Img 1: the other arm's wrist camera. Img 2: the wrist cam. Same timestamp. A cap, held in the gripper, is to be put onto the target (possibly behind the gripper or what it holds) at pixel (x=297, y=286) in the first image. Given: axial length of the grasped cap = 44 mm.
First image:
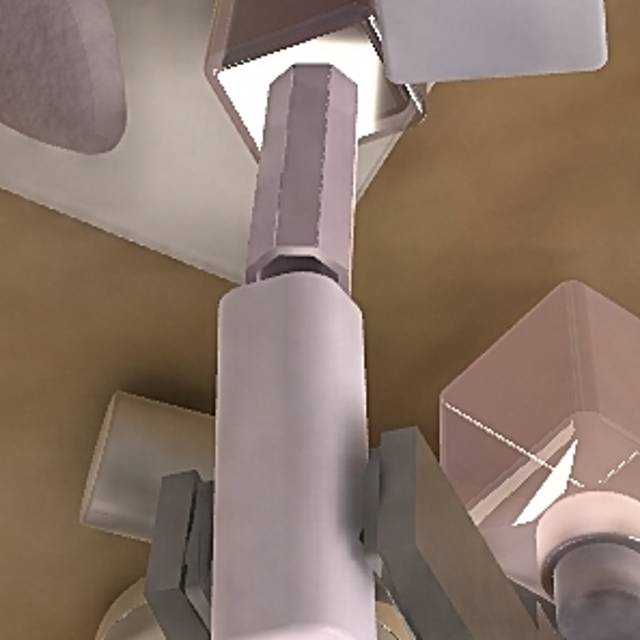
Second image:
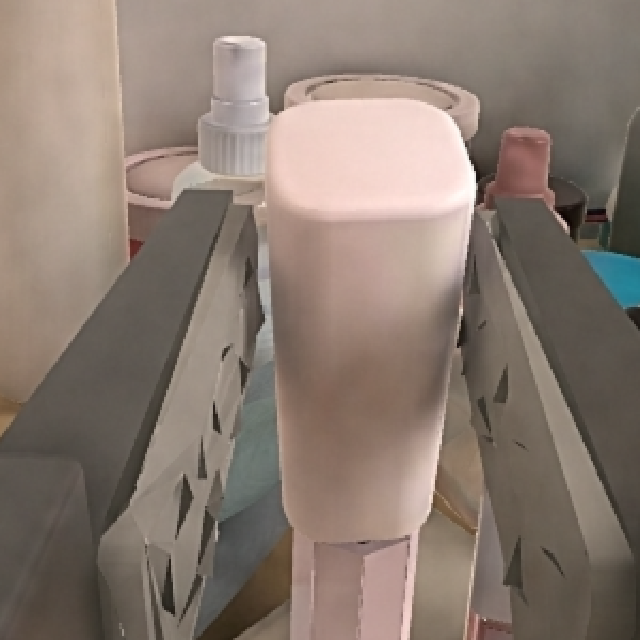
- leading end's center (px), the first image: (290, 309)
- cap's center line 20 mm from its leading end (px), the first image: (292, 459)
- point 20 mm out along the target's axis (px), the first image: (286, 405)
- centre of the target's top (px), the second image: (358, 504)
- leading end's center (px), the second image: (355, 473)
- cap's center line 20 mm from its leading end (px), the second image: (359, 350)
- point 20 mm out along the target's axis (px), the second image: (367, 350)
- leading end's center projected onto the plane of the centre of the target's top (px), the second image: (353, 503)
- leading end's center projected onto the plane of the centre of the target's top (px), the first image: (293, 286)
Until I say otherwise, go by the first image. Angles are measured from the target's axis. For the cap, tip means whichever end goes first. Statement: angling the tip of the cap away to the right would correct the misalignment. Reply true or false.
true
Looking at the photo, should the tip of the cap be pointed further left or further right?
It should be pointed further right.
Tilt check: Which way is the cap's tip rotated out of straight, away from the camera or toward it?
The tip is rotated 15° toward the camera.
